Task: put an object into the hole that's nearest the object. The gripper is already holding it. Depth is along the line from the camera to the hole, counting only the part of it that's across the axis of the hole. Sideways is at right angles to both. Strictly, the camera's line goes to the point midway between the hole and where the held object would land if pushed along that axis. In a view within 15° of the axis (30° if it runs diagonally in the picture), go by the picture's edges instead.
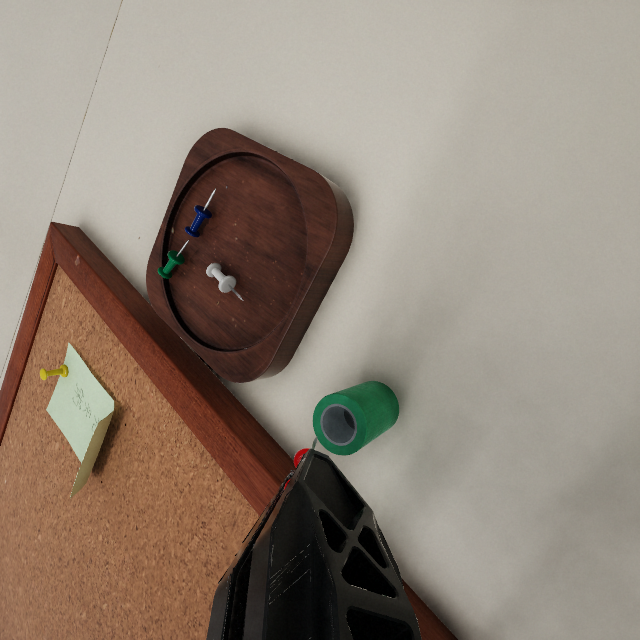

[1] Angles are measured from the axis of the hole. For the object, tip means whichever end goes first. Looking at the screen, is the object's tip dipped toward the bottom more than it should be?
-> No

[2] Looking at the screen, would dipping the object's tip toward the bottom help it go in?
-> Yes

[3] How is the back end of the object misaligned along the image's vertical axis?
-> Tilted down

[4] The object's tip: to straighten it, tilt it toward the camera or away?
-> Toward, by 8°.

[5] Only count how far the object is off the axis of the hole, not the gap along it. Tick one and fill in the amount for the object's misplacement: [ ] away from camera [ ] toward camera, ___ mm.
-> Away from camera, 6 mm

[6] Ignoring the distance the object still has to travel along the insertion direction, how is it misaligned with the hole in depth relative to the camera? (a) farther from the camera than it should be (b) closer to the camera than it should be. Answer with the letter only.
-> a
